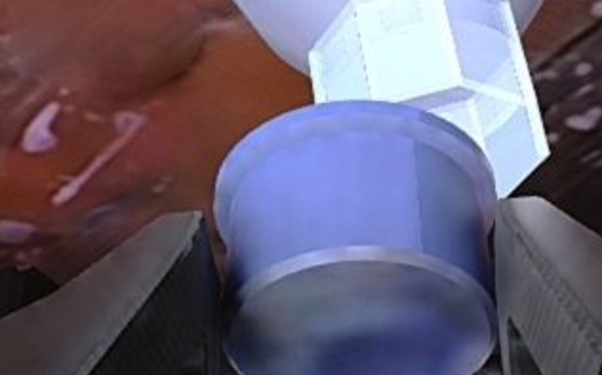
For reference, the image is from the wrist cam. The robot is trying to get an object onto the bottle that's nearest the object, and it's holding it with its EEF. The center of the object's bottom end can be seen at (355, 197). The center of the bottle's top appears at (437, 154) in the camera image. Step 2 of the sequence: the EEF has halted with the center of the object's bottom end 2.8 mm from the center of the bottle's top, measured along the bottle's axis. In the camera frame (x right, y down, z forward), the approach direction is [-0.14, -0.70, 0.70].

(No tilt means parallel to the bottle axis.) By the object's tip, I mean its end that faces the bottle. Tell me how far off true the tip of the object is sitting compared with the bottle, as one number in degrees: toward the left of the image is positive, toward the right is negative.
-5°
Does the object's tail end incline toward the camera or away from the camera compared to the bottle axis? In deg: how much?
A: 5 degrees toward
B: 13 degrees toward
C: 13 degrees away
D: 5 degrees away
A
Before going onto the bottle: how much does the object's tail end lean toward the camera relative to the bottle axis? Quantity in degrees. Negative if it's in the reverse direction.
5
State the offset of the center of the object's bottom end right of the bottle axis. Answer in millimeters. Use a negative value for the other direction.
-10.4
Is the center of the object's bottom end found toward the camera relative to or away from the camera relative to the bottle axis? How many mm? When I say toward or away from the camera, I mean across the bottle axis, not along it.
away, 1.5 mm
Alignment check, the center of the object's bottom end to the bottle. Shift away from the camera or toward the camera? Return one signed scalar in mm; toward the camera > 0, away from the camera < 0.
1.5
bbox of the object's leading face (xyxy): [214, 99, 494, 283]
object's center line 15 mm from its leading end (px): (358, 303)
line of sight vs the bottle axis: 53 degrees
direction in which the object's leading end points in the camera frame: [-0.03, -0.65, 0.76]
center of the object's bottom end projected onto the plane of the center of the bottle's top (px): (352, 178)
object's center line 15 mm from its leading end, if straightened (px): (373, 307)
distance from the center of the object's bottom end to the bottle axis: 10.5 mm
